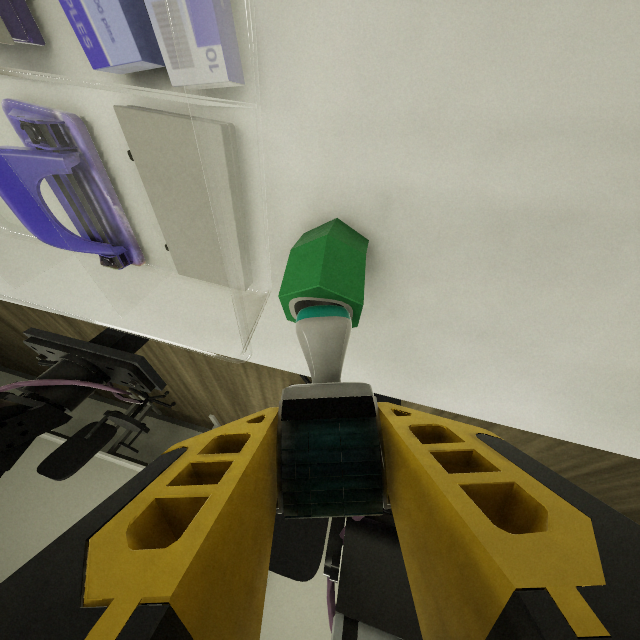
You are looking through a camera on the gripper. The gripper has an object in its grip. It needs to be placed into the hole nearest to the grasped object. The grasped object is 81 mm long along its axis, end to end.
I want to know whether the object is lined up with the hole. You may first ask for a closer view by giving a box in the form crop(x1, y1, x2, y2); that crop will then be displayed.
crop(160, 190, 530, 560)
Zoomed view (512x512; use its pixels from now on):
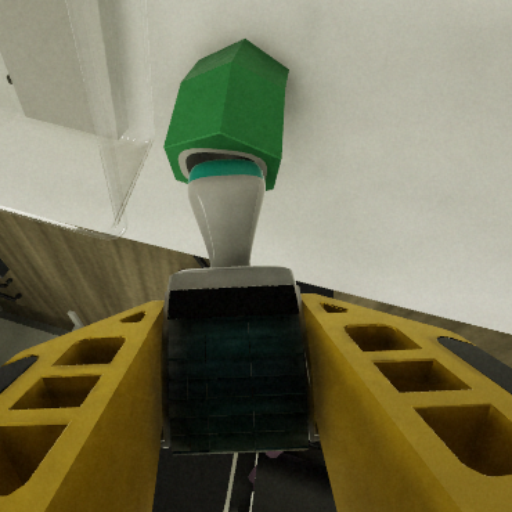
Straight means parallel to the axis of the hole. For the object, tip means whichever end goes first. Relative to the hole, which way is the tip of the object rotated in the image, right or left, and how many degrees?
Left, 10 degrees
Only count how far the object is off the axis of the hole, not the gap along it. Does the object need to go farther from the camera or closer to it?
Farther from the camera, by 5 mm.
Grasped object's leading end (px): [225, 169]
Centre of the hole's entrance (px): [222, 170]
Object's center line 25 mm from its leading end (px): [228, 234]
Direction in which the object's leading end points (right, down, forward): [-0.04, -0.88, 0.48]
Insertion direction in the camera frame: [0.13, -0.88, 0.46]
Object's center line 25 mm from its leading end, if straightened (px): [215, 234]
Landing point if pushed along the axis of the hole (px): [226, 164]
